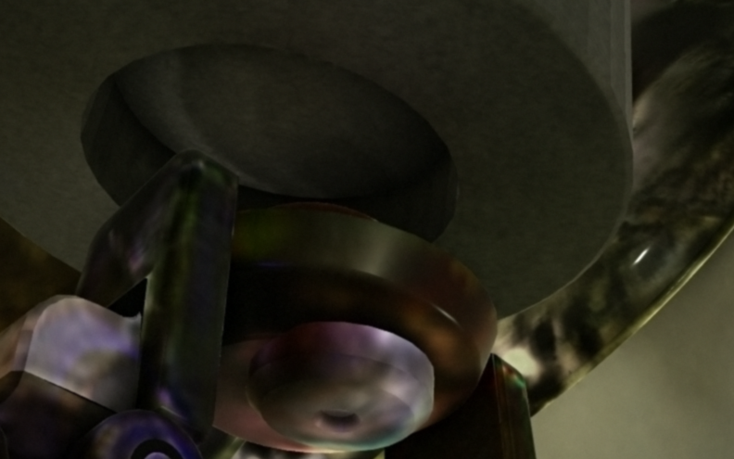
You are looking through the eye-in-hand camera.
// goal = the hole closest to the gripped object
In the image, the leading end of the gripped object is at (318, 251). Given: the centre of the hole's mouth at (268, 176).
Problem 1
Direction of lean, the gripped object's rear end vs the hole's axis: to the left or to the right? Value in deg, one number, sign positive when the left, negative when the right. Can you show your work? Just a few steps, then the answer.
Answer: Leading end at (318, 251)
20 mm back along its center line: (302, 382)
If it were straight, that would be at (293, 385)
The difference has a component of 7.8 px to the right
At about 7.98 px/mm, that's 7.8 / 7.98 = 1.0 mm
Its rear end leans asin(1.0 / 20) = 3° that way, so its leading end points to the left
=> -3
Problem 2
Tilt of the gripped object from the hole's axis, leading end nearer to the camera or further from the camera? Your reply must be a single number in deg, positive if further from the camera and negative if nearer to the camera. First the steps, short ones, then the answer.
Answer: Leading end at (318, 251)
20 mm back along its center line: (302, 382)
If it were straight, that would be at (293, 385)
The difference has a component of 4.4 px nearer to the camera
At about 3.37 px/mm, that's 4.4 / 3.37 = 1.3 mm
Its rear end leans asin(1.3 / 20) = 4° that way, so its leading end points further from the camera
=> +4
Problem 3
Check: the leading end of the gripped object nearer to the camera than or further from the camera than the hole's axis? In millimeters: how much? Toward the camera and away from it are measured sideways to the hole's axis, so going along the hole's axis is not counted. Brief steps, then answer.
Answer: Leading end at (318, 251), hole at (268, 176)
Gap along the axis ≈ 7.7 mm
Pushed straight in, it lands at (327, 205)
Its miss has a component of 16.2 px further from the camera
Scale that way ≈ 4.07 px/mm
Offset = 16.2 / 4.07 = 4.0 mm
=> Further, 4.0 mm
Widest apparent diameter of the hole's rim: 384 px
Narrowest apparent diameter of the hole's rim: 221 px
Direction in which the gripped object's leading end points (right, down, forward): [0.09, -0.77, 0.63]
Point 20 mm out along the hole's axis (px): (239, 303)
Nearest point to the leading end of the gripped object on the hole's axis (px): (257, 223)
